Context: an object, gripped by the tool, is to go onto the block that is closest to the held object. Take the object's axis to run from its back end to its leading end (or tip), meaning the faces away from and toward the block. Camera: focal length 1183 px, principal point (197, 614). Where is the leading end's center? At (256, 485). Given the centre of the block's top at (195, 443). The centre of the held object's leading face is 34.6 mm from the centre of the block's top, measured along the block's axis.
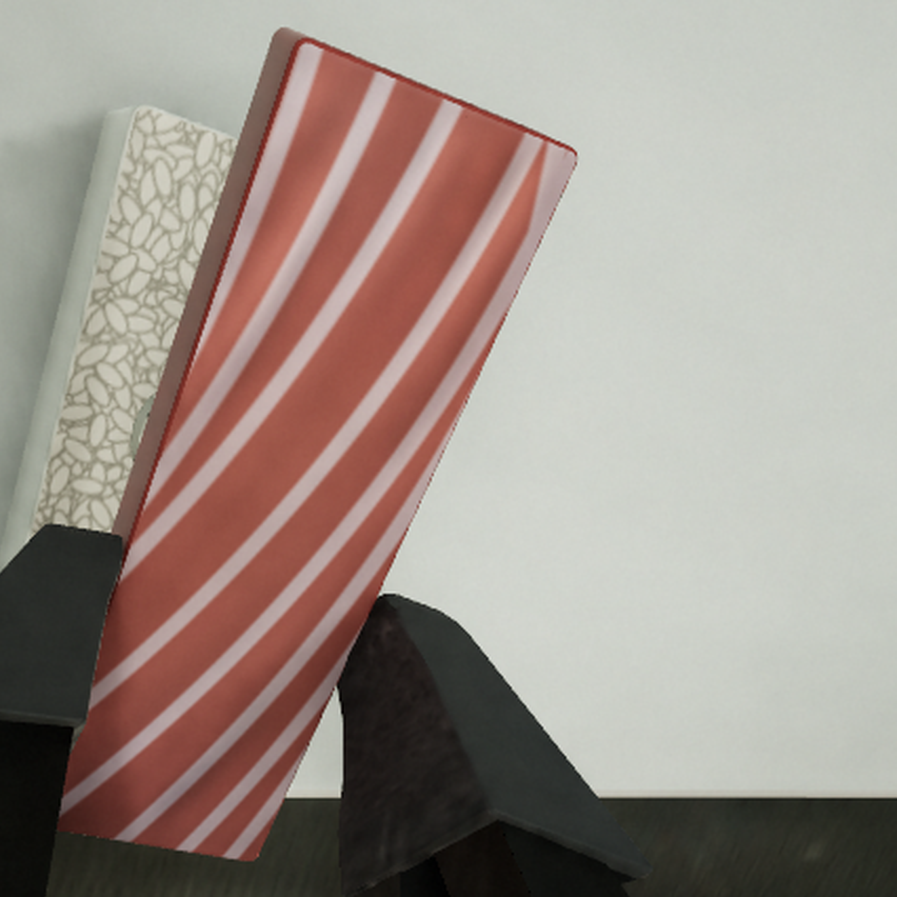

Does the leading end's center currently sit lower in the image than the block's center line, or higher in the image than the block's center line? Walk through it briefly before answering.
Leading end at (256, 485), block at (195, 443)
Gap along the axis ≈ 34.6 mm
Pushed straight on, it lands at (181, 415)
Its miss has a component of 28.3 px toward the top of the picture
Scale that way ≈ 7.98 px/mm
Offset = 28.3 / 7.98 = 3.5 mm
Final answer: higher
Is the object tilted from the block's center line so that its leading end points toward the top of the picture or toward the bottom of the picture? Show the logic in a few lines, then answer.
Leading end at (256, 485)
10 mm back along its center line: (275, 531)
If it were straight, that would be at (287, 513)
The difference has a component of 18.0 px toward the bottom of the picture
At about 10.78 px/mm, that's 18.0 / 10.78 = 1.7 mm
Its back end leans asin(1.7 / 10) = 10° that way, so its leading end points toward the top of the picture
Final answer: up
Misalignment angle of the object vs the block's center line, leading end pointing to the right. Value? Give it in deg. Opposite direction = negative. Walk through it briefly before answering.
Leading end at (256, 485)
10 mm back along its center line: (275, 531)
If it were straight, that would be at (287, 513)
The difference has a component of 10.4 px to the left
At about 10.78 px/mm, that's 10.4 / 10.78 = 1.0 mm
Its back end leans asin(1.0 / 10) = 6° that way, so its leading end points to the right
Final answer: 6
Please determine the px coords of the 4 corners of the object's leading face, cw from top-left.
(275, 22), (543, 123), (243, 808), (32, 769)
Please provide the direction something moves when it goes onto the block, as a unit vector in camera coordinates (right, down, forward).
[-0.22, -0.35, 0.91]
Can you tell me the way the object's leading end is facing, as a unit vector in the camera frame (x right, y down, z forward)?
[-0.13, -0.51, 0.85]
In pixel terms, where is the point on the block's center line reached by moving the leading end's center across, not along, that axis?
(273, 519)
